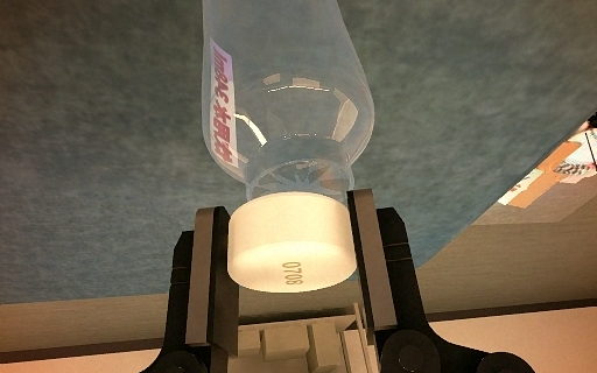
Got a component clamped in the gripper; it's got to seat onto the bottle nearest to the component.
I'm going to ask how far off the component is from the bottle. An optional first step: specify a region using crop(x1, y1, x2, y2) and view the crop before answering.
crop(180, 100, 400, 320)
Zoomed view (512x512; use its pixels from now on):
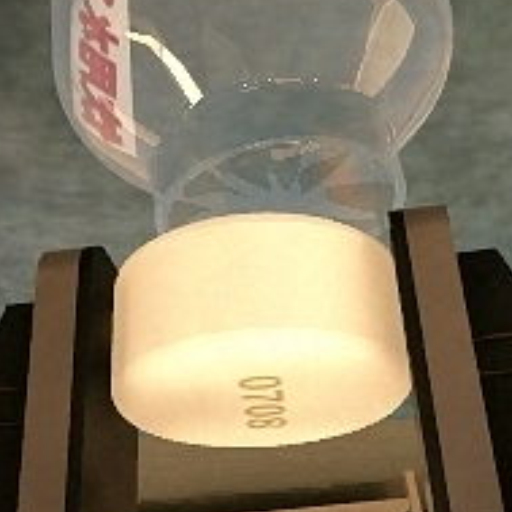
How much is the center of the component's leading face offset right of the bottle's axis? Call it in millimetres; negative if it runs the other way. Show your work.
Leading end at [257, 279], bottle at [290, 262]
Gap along the axis ≈ 2.7 mm
Pushed straight on, it lands at [254, 261]
Its miss has a component of 35.7 px left
Scale that way ≈ 7.71 px/mm
Offset = 35.7 / 7.71 = 4.6 mm
So: -4.6
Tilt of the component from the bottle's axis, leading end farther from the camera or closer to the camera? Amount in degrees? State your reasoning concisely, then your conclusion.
Leading end at [257, 279]
10 mm back along its center line: [261, 352]
If it were straight, that would be at [267, 351]
The difference has a component of 0.8 px farther from the camera
At about 3.39 px/mm, that's 0.8 / 3.39 = 0.2 mm
Its tail end leans asin(0.2 / 10) = 1° that way, so its leading end points closer to the camera
So: closer, 1°
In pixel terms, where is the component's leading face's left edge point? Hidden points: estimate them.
[117, 291]
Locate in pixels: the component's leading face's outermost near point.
[242, 208]
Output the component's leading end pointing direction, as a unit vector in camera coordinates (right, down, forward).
[-0.06, -0.85, 0.52]
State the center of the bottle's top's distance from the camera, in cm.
13.0 cm
